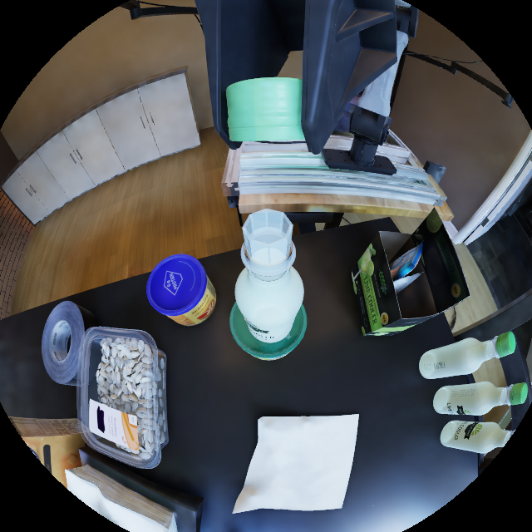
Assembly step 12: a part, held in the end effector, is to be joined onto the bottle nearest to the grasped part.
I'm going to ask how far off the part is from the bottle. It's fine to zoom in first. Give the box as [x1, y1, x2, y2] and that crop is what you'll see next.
[130, 50, 390, 310]
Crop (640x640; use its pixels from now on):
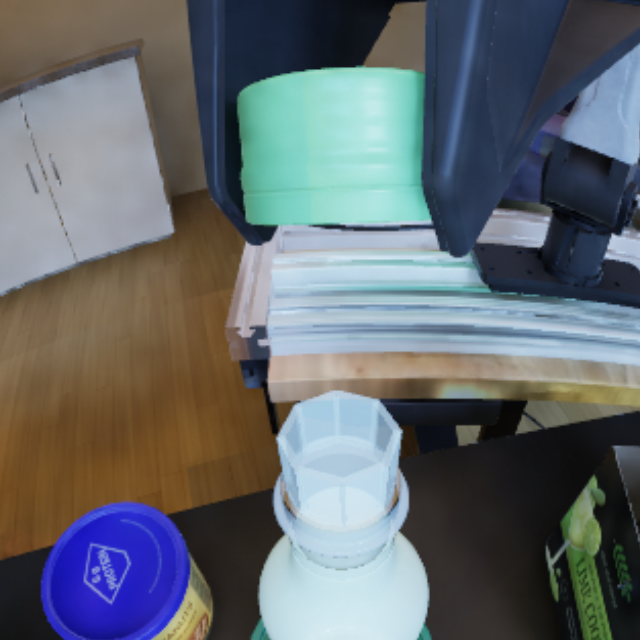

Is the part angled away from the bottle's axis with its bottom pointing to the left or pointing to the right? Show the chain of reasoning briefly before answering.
Bottom at (352, 212)
10 mm back along its center line: (348, 134)
If it were straight, that would be at (351, 137)
The difference has a component of 2.9 px to the left
At about 8.84 px/mm, that's 2.9 / 8.84 = 0.3 mm
Its rear end leans asin(0.3 / 10) = 2° that way, so its bottom points to the right
=> Right

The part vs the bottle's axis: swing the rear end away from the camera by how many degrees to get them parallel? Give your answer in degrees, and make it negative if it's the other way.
-19

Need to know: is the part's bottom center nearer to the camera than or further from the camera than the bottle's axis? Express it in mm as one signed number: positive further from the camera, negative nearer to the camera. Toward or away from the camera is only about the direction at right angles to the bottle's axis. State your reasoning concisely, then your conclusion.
Bottom at (352, 212), bottle at (339, 434)
Gap along the axis ≈ 36.6 mm
Pushed straight on, it lands at (352, 410)
Its miss has a component of 23.1 px further from the camera
Scale that way ≈ 4.43 px/mm
Offset = 23.1 / 4.43 = 5.2 mm
=> 5.2
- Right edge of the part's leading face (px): (457, 212)
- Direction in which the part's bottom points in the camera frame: [0.05, 0.75, 0.66]
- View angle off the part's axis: 85 degrees
